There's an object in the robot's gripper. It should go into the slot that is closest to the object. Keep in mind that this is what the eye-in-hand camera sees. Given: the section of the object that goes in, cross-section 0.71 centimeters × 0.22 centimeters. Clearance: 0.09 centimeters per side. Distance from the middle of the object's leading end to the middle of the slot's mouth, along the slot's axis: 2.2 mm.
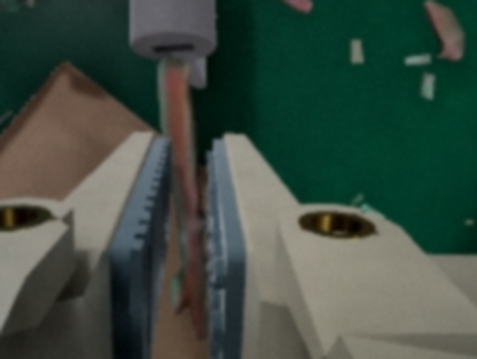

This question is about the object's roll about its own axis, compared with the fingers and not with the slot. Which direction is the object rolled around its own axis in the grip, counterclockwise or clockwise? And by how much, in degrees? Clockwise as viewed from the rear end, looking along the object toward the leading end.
Can't tell exactly from this view: somewhere between 10 deg clockwise and 22 deg counterclockwise. A closer look or another angle would help.
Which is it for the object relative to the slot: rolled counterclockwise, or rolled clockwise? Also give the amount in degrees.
Can't tell exactly from this view: probably between 24 deg clockwise and 8 deg counterclockwise. I'd look again from closer, or from another side.
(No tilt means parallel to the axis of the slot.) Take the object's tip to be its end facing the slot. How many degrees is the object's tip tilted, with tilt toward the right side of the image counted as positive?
-6°
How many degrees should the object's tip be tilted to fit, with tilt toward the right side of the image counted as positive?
6°
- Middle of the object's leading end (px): (171, 55)
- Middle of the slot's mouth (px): (173, 48)
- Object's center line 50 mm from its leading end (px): (196, 299)
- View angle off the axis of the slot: 70 deg
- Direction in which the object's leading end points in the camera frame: [-0.11, -0.99, 0.06]
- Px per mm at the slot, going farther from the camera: 1.6
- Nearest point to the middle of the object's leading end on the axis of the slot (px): (173, 58)
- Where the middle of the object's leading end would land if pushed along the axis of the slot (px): (171, 45)
